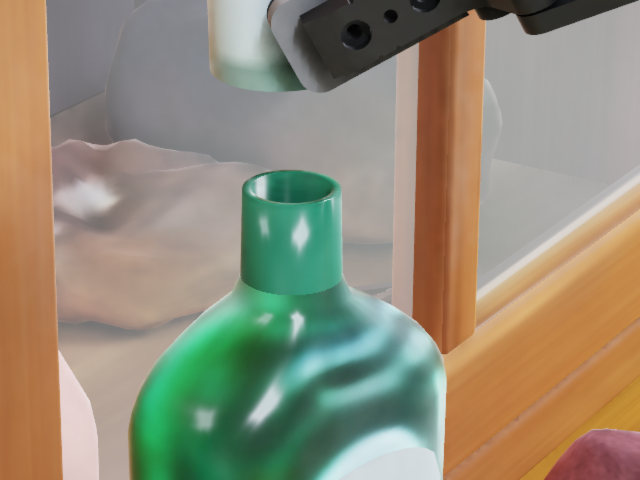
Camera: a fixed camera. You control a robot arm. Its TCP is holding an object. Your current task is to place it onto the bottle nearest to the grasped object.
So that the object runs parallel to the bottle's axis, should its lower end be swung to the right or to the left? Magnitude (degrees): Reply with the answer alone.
1° left
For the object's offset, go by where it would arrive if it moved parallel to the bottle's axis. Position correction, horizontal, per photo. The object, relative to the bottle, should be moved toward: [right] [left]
Right
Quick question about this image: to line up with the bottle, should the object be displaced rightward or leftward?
It should be displaced rightward.
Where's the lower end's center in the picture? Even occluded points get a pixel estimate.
[281, 66]
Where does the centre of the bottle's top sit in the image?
[291, 187]
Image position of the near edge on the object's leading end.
[281, 91]
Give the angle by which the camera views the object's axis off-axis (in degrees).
70
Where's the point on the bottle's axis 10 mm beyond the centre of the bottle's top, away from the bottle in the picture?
[291, 145]
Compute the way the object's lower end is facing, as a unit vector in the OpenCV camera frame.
[0.02, 0.91, 0.41]
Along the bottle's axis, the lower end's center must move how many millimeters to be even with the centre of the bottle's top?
28.4 mm
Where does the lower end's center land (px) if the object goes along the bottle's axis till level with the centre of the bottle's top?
[281, 187]
